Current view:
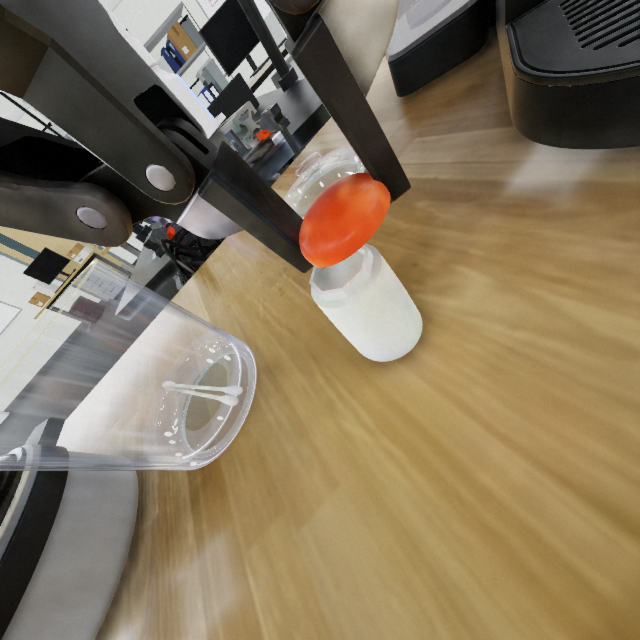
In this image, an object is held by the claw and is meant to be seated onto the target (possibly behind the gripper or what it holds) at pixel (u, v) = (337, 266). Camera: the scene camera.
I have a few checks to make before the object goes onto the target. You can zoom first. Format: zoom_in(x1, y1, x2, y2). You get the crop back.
zoom_in(280, 160, 490, 370)
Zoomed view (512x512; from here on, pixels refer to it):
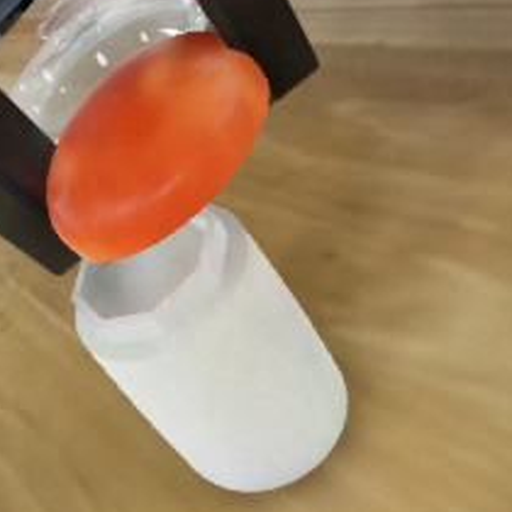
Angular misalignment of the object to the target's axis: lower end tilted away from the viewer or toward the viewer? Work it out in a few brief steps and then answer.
If it were straight, the object would be seen about 58° from end-on
It's seen about 64° from end-on
Its top leans 64 - 58 = 6° away from the viewer, so its lower end points toward the viewer
=> Toward
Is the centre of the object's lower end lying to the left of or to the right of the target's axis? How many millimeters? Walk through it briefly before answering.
Lower end at x=159, y=164, target at x=139, y=259
Gap along the axis ≈ 11.4 mm
Pushed straight on, it lands at x=198, y=227
Its miss has a component of 67.1 px to the right
Scale that way ≈ 7.43 px/mm
Offset = 67.1 / 7.43 = 9.0 mm
=> Right, 9.0 mm
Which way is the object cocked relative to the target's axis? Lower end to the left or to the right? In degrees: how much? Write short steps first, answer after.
Lower end at x=159, y=164
10 mm back along its center line: x=106, y=101
If it were straight, that would be at x=117, y=95
The difference has a component of 11.7 px to the left
At about 9.53 px/mm, that's 11.7 / 9.53 = 1.2 mm
Its top leans asin(1.2 / 10) = 7° that way, so its lower end points to the right
=> Right, 7°
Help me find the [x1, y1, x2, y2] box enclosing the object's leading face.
[72, 65, 271, 263]
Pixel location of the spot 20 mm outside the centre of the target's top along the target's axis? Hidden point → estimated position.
x=56, y=152
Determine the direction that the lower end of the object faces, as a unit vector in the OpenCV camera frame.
[0.66, 0.47, 0.59]
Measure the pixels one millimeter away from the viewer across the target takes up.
4.4
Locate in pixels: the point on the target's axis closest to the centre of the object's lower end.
x=96, y=203
